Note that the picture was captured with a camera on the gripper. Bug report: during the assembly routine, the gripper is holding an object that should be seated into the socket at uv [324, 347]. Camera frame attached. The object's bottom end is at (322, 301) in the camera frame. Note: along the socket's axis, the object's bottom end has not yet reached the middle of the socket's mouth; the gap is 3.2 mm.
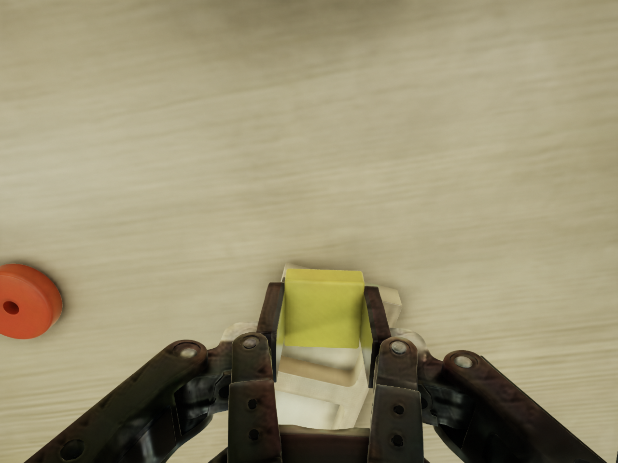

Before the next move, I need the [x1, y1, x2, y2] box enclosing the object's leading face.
[285, 267, 362, 333]

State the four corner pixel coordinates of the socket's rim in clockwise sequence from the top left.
(292, 302), (379, 323), (353, 388), (273, 370)

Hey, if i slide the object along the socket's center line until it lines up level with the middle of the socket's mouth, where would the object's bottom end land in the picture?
(322, 297)

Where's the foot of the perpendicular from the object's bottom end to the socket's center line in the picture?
(324, 352)

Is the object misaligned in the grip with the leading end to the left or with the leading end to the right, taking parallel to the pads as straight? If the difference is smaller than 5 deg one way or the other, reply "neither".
neither

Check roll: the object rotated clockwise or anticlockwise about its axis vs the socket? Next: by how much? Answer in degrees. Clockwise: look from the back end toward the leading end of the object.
13 deg anticlockwise

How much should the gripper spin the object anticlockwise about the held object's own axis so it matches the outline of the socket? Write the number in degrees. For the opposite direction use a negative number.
-13

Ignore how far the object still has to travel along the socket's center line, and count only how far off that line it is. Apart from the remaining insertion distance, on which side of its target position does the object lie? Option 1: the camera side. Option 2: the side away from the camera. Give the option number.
1

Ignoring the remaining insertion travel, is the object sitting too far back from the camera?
No.
